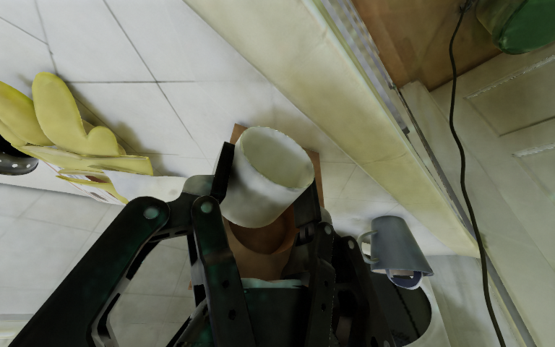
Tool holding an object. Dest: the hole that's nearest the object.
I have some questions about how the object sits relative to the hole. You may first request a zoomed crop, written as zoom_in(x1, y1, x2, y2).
zoom_in(90, 100, 330, 340)
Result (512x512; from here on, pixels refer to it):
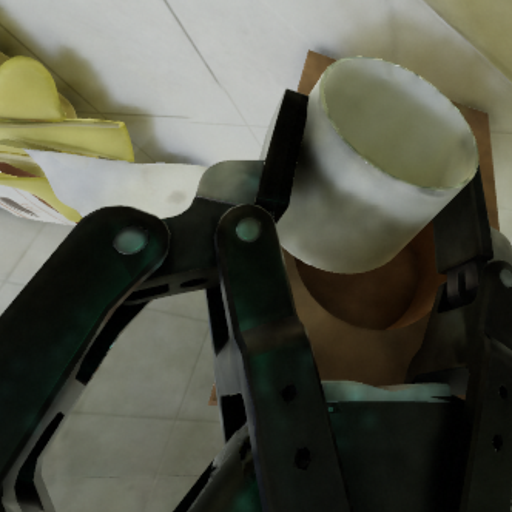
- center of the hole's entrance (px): (378, 246)
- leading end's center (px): (337, 203)
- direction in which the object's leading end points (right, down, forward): [-0.50, 0.55, 0.67]
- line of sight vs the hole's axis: 26 deg
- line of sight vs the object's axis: 36 deg
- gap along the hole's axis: 6.9 mm
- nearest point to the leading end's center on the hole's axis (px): (384, 241)
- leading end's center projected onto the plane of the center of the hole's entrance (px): (333, 209)
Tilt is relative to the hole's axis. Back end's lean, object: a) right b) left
a
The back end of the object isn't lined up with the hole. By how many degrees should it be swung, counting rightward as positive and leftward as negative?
-7°
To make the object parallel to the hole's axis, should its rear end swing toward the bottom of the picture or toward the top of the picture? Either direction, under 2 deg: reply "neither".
down
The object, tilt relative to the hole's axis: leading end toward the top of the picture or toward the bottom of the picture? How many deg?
down, 7 deg
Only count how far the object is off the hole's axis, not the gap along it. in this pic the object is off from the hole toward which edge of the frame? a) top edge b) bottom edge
a
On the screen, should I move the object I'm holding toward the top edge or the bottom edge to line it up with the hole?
bottom
